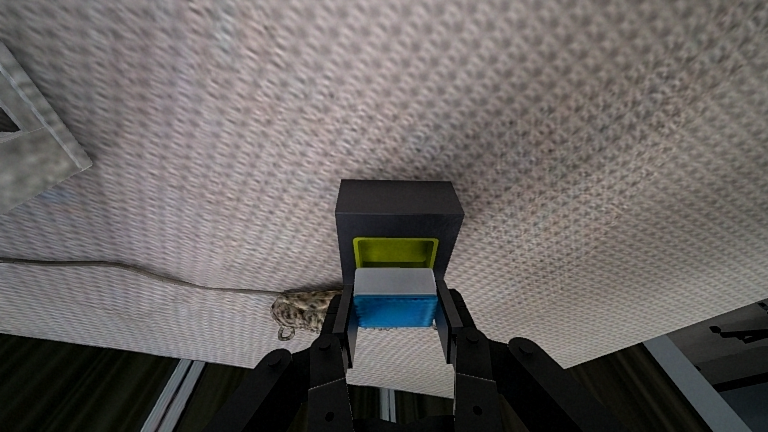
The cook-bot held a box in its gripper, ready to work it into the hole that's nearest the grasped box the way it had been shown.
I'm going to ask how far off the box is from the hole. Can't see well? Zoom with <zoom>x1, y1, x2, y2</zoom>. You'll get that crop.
<zoom>310, 190, 460, 340</zoom>
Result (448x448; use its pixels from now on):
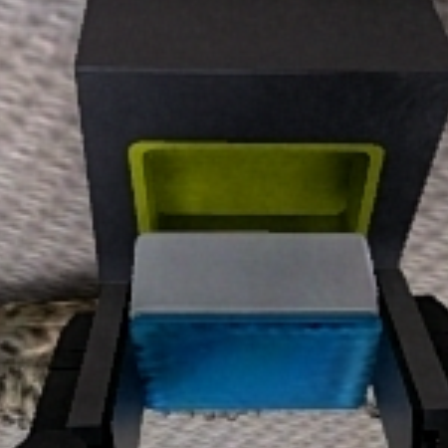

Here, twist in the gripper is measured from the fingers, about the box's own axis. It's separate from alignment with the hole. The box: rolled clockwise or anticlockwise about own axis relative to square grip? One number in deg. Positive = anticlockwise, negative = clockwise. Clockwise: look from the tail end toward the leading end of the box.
-5

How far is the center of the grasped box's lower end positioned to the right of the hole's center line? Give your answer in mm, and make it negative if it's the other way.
-2.0

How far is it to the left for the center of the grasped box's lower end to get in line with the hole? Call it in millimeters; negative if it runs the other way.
-2.0

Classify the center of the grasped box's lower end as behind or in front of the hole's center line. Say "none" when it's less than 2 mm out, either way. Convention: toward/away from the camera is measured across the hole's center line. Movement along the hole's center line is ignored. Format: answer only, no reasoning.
behind

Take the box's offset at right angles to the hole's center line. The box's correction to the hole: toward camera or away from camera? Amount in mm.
Toward camera, 2.9 mm.
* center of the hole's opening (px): [254, 205]
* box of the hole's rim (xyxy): [142, 148, 377, 254]
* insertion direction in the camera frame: [-0.03, -0.65, 0.76]
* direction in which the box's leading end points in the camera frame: [-0.02, -0.65, 0.76]
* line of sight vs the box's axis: 56°
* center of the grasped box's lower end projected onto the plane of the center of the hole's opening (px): [246, 214]
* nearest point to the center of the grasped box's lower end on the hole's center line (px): [259, 269]
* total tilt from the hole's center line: 0°
